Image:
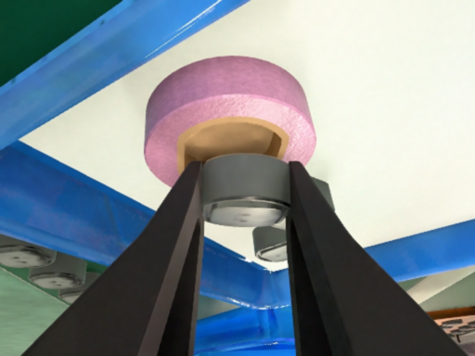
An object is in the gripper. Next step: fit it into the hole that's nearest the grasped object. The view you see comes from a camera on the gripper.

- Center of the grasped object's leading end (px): (244, 171)
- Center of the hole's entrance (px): (231, 157)
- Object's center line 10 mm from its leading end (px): (244, 204)
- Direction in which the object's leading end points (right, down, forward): [0.01, -0.93, 0.37]
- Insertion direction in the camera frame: [-0.09, -0.85, 0.53]
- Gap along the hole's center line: 3.8 mm
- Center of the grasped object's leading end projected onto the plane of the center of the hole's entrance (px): (243, 160)
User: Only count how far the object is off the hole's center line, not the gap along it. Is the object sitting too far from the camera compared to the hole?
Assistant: Yes
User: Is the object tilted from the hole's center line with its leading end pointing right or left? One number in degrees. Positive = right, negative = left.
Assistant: 6
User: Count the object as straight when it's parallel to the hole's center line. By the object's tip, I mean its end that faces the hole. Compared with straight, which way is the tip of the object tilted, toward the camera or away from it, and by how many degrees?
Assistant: Toward the camera, 10°
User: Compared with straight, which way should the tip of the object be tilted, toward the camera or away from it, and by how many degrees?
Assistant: Away from the camera, 10°
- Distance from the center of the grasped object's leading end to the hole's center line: 4.3 mm
